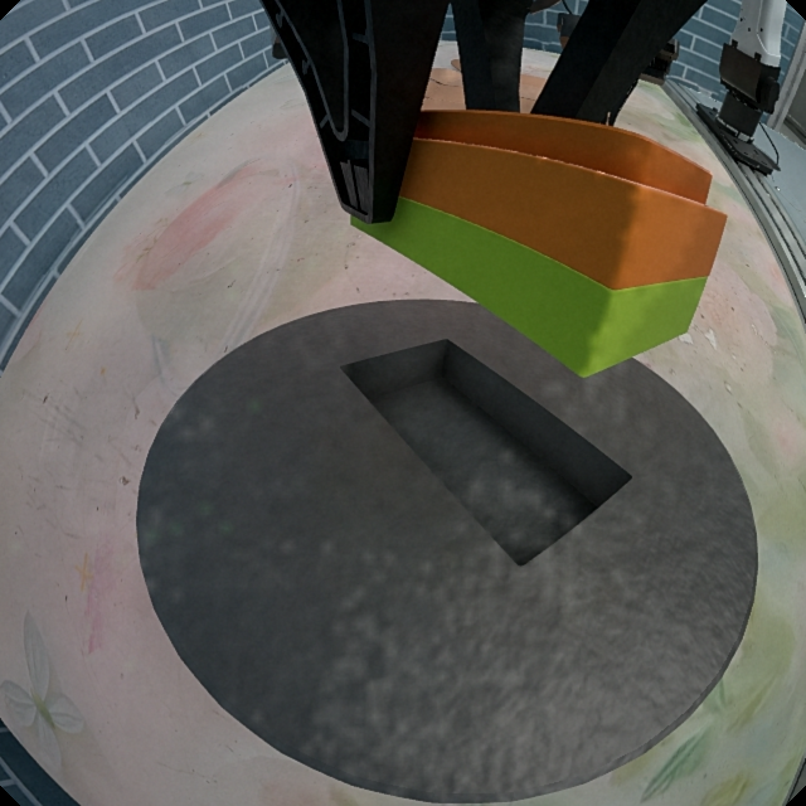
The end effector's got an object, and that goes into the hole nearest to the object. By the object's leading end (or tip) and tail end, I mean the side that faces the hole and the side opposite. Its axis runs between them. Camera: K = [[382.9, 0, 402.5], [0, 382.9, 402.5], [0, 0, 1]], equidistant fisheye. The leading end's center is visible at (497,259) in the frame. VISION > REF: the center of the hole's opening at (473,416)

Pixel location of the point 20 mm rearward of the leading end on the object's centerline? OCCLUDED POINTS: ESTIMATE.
(513,148)

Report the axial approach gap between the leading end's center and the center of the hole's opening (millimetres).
36.3 mm

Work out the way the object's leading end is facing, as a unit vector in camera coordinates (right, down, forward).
[-0.04, 0.76, 0.65]

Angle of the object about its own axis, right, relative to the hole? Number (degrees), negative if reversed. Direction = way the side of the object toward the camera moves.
-2.5

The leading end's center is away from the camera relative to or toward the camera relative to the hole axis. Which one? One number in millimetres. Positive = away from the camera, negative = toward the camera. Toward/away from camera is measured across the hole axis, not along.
-1.8

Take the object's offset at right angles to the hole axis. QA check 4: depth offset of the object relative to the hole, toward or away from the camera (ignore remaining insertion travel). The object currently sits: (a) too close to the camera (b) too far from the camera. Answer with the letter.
a

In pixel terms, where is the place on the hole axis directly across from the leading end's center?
(500,258)

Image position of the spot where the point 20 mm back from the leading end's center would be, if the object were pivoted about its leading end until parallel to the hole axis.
(510,148)

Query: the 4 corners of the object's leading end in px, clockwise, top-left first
(349,224), (461,215), (688,332), (582,379)

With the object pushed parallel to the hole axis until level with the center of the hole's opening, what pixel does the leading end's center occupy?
(471,420)

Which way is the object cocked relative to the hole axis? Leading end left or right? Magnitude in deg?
left, 1.1°

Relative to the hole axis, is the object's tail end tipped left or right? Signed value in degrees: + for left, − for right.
-1.1
